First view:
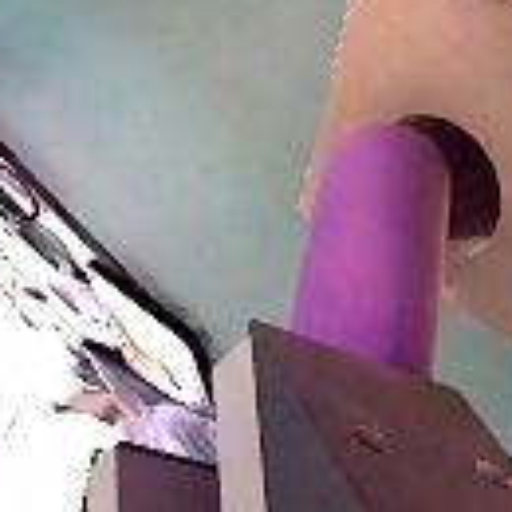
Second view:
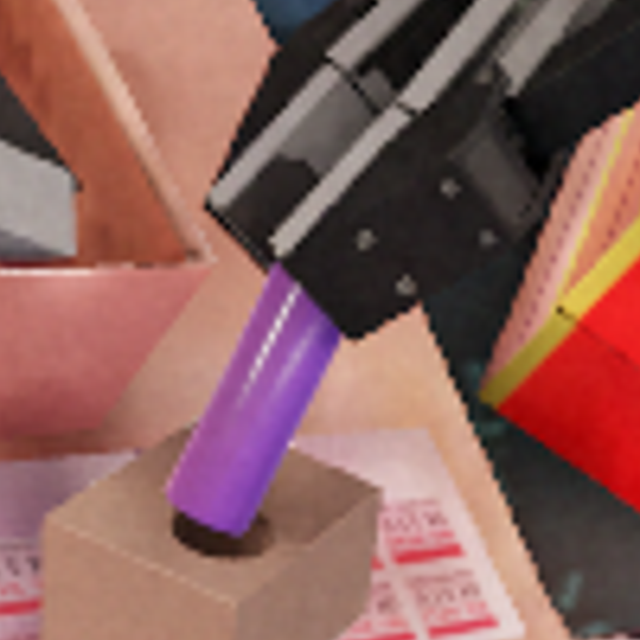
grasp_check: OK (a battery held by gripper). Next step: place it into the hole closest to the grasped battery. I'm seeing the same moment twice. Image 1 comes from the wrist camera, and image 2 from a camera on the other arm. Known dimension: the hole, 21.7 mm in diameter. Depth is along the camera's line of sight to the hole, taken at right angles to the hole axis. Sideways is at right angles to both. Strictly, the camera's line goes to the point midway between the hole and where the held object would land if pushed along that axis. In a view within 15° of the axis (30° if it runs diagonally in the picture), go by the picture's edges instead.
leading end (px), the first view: [386, 173]
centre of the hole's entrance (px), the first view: [432, 188]
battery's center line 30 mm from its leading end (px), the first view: [363, 322]
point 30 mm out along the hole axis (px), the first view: [310, 269]
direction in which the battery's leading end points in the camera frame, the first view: [0.14, -0.64, 0.76]
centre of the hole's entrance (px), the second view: [224, 530]
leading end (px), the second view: [204, 515]
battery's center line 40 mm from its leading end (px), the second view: [288, 345]
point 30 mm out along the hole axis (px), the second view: [233, 408]
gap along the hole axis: 5.4 mm
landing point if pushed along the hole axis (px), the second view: [203, 536]
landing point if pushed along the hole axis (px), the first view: [406, 161]

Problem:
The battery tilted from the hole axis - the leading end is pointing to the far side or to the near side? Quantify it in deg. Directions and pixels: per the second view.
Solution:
near side, 22°

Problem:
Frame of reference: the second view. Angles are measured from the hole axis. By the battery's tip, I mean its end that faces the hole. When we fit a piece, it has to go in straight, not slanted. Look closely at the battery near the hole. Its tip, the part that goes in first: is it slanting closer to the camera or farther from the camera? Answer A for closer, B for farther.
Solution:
A

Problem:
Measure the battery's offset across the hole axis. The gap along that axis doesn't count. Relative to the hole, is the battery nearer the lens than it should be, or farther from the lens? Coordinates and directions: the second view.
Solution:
Nearer

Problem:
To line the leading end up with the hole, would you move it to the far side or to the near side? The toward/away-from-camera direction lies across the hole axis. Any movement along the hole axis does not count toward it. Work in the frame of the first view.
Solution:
near side

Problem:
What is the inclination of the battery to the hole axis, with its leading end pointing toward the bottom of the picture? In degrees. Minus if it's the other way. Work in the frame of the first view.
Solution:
-28

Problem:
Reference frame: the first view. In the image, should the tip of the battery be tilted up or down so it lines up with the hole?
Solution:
down
